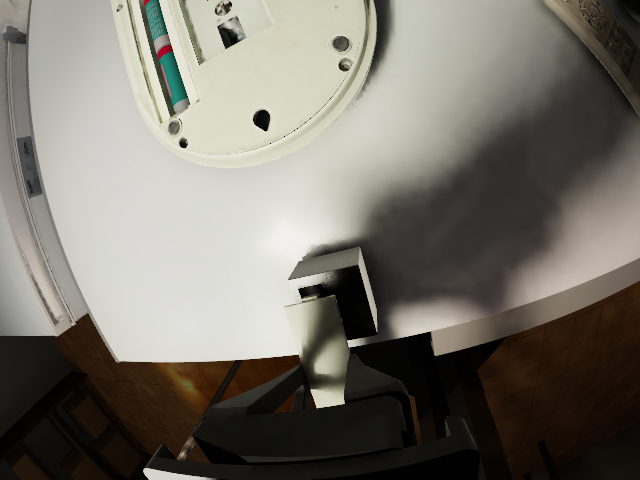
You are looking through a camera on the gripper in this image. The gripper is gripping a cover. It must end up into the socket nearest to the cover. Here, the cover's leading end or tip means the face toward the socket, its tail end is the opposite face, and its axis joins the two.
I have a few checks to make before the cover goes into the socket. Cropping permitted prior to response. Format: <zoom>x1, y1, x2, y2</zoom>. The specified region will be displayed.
<zoom>250, 240, 350, 340</zoom>
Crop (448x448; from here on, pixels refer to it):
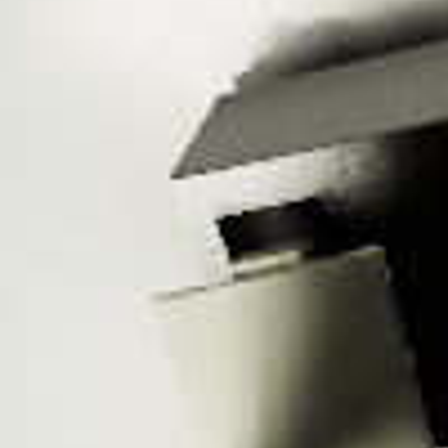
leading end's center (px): (279, 257)
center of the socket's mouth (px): (279, 240)
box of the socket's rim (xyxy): [213, 195, 344, 283]
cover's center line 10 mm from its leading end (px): (269, 280)
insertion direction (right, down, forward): [0.15, -0.30, 0.94]
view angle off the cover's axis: 18°
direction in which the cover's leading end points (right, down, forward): [0.10, -0.09, 0.99]
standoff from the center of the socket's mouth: 1.0 mm
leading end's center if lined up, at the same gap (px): (277, 244)
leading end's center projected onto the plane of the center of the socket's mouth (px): (280, 253)
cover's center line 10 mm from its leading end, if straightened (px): (264, 295)

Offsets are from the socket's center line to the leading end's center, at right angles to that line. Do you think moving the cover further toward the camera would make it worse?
No

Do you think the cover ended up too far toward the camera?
No

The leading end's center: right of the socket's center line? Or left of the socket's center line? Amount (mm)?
right, 0.8 mm

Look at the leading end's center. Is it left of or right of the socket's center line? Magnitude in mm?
right, 0.8 mm

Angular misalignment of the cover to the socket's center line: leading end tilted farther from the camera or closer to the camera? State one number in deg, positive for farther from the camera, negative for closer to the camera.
13
